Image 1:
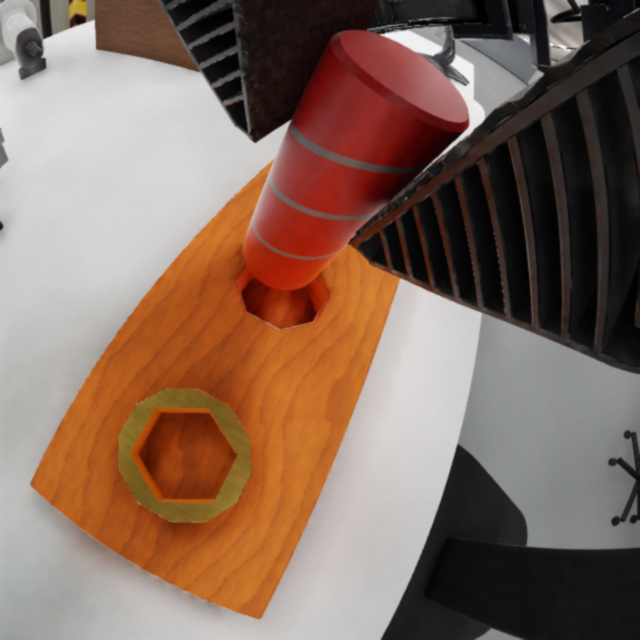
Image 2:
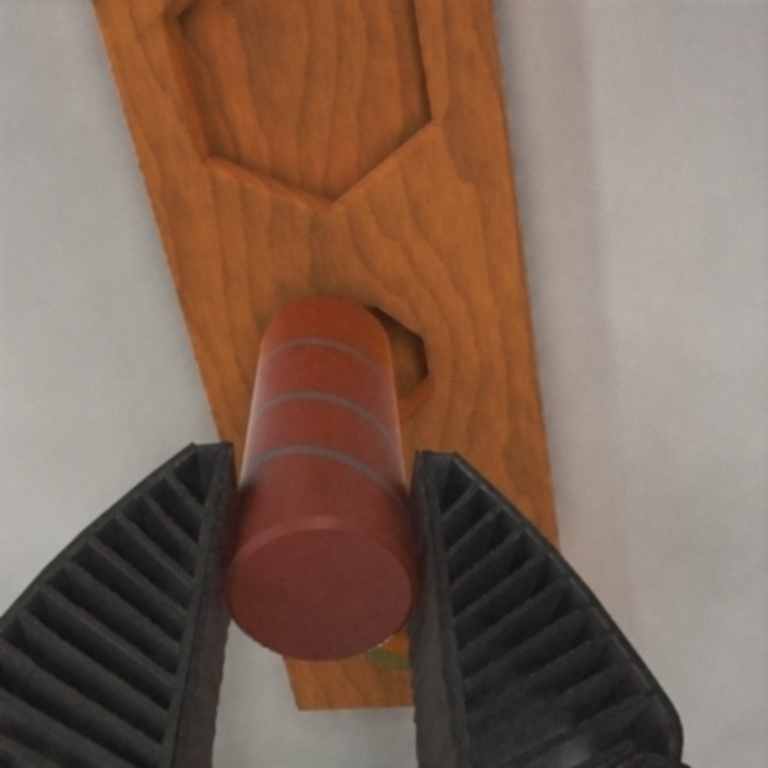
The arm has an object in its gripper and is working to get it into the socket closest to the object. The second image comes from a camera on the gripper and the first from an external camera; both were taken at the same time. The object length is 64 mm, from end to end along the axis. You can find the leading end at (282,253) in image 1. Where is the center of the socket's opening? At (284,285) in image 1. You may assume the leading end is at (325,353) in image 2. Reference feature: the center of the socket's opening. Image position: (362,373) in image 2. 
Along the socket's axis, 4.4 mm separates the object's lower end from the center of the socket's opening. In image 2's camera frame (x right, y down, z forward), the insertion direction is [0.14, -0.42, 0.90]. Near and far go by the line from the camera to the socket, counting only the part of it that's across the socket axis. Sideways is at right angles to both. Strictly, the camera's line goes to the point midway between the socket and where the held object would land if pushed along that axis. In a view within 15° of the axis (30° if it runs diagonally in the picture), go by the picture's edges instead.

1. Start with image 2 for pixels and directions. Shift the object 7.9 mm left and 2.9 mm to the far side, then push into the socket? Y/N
No. That move goes the wrong way. Tilt the object's tail end 12° left, pivoting on its leading end. Shift the object 7.9 mm right and 2.9 mm to the far side. Then slide it straight in.
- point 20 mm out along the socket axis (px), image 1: (299,242)
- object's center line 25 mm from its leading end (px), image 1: (312,206)
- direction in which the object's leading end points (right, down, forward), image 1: [-0.37, 0.25, 0.89]
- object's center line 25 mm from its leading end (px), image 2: (324,425)
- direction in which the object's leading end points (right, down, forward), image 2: [-0.05, -0.50, 0.86]
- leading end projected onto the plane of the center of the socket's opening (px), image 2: (330,344)
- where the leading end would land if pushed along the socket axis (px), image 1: (279,262)
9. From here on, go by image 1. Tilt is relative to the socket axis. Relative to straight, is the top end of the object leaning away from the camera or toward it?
It leans 9 degrees toward the camera.
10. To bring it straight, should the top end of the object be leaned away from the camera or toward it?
Lean it 9 degrees away from the camera.
